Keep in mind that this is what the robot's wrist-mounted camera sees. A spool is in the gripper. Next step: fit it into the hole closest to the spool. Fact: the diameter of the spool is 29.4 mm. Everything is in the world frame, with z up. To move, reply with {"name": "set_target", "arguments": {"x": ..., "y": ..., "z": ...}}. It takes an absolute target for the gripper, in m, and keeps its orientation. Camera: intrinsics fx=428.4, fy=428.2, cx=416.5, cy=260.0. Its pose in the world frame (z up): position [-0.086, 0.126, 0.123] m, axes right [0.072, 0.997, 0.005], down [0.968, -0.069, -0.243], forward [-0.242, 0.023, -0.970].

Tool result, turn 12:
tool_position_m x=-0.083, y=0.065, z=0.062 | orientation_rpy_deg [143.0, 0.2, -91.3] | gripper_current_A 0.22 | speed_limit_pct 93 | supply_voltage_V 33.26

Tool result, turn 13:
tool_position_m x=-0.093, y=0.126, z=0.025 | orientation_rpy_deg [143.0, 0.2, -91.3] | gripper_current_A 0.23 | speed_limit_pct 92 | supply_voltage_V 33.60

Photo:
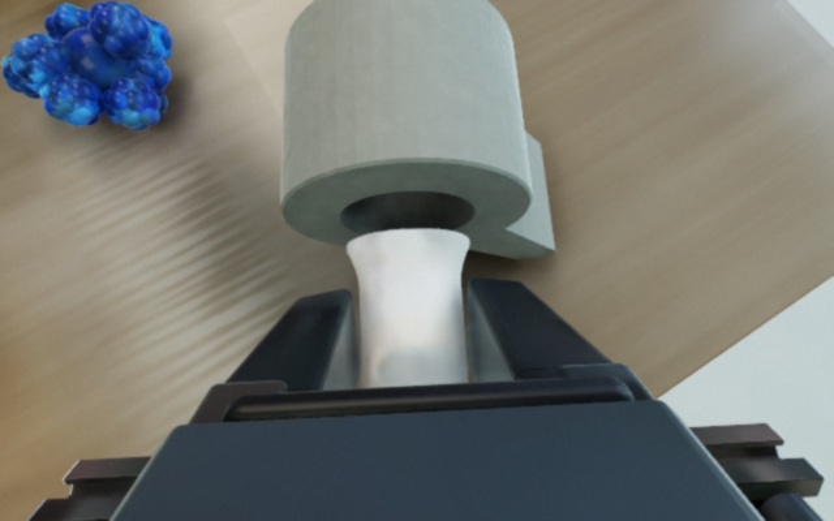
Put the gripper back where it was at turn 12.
{"name": "set_target", "arguments": {"x": -0.083, "y": 0.065, "z": 0.062}}
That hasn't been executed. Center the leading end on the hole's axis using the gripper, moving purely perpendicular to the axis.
{"name": "set_target", "arguments": {"x": -0.093, "y": 0.126, "z": 0.027}}
